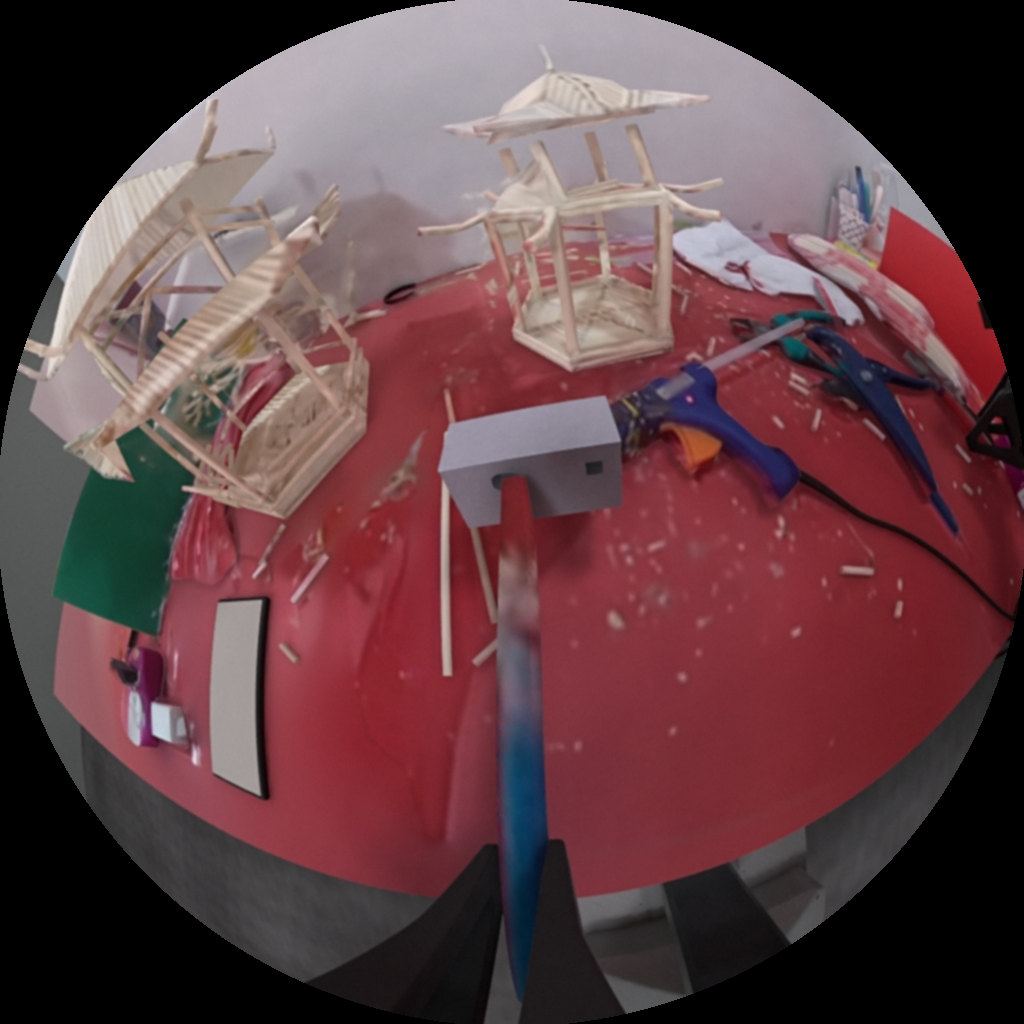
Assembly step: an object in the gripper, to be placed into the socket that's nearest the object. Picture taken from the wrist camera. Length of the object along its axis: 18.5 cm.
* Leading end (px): [514, 482]
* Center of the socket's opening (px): [506, 481]
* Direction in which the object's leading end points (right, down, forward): [-0.03, -0.82, 0.57]
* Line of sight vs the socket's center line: 45°
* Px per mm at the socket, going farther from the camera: 1.8
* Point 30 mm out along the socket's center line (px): [504, 545]
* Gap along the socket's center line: 4.2 mm
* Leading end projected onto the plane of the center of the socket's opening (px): [514, 475]
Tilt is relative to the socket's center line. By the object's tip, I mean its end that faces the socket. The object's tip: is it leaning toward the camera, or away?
toward
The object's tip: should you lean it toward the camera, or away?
away
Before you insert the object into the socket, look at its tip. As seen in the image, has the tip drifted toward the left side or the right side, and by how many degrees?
The left side, 3 degrees
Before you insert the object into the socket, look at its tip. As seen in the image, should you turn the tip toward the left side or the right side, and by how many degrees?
The right side, 3 degrees
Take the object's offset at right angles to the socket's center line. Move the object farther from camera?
Yes
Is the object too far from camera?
No
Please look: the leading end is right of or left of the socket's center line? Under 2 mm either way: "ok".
Right
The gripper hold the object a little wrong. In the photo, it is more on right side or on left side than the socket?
Right side
